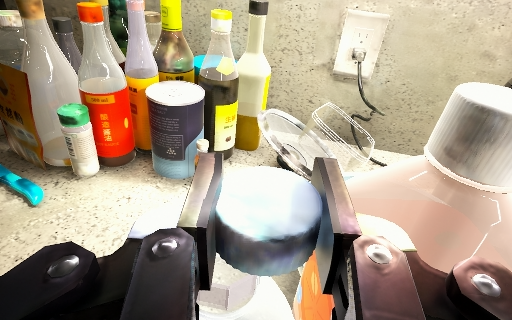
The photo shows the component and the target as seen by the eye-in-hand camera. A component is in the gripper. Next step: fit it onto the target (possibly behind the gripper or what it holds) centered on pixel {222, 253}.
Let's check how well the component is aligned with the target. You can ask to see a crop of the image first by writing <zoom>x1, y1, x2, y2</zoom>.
<zoom>160, 90, 390, 320</zoom>
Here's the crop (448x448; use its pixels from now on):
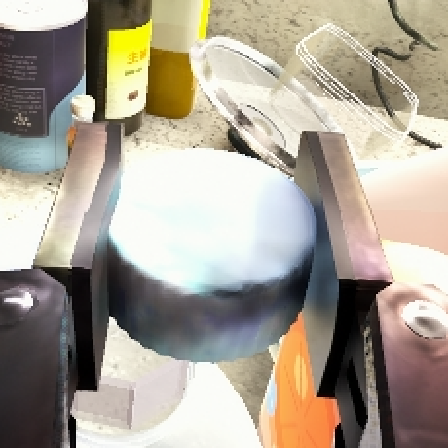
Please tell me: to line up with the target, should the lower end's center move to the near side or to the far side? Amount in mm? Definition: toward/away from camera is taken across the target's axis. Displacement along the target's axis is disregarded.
Far side, 0.4 mm
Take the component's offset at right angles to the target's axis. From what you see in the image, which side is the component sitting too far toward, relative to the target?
The right
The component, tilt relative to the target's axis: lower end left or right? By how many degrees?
Right, 3°
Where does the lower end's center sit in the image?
[202, 277]
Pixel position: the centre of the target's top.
[121, 319]
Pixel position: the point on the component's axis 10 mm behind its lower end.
[206, 230]
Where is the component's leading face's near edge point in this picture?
[198, 365]
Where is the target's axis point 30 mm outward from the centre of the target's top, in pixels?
[131, 182]
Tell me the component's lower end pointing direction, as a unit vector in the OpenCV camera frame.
[-0.05, 0.83, 0.56]
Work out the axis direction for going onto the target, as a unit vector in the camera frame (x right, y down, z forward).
[-0.10, 0.82, 0.56]
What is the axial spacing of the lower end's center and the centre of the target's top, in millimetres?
12.8 mm
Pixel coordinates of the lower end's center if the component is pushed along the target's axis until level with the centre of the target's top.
[193, 329]
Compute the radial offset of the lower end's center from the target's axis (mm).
12.3 mm
